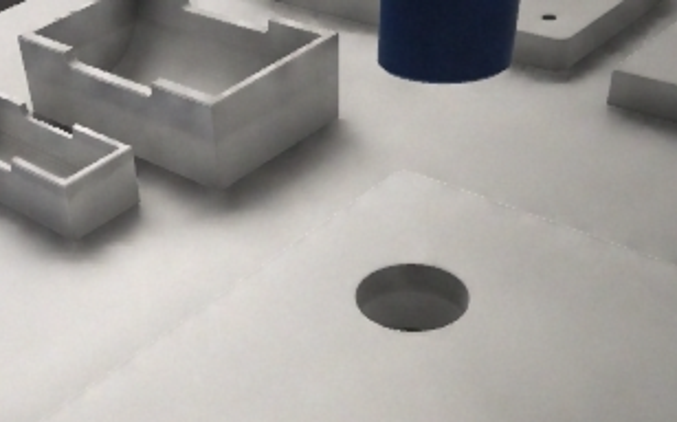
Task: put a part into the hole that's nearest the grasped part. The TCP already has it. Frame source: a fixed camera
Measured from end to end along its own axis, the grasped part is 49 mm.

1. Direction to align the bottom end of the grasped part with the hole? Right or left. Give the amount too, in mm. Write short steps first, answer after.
Bottom at (443, 63), hole at (411, 295)
Gap along the axis ≈ 41.6 mm
Pushed straight in, it lands at (425, 320)
Its miss has a component of 15.4 px right
Scale that way ≈ 6.71 px/mm
Offset = 15.4 / 6.71 = 2.3 mm
So: 2.3 mm left

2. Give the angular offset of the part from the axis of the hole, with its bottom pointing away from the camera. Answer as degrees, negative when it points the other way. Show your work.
If it were straight, the part would be seen about 65° from end-on
It's seen about 72° from end-on
Its upper end leans 72 - 65 = 7° farther from the camera, so its bottom points closer to the camera
So: -7

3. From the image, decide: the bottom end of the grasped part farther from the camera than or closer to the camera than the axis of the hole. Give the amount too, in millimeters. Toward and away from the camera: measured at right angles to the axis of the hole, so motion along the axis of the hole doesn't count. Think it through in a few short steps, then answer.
Bottom at (443, 63), hole at (411, 295)
Gap along the axis ≈ 41.6 mm
Pushed straight in, it lands at (425, 320)
Its miss has a component of 24.3 px closer to the camera
Scale that way ≈ 4.01 px/mm
Offset = 24.3 / 4.01 = 6.1 mm
So: 6.1 mm closer
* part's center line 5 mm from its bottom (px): (447, 22)
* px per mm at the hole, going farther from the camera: 3.9
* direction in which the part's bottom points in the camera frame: [0.08, 0.83, 0.56]
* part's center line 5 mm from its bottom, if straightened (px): (446, 24)
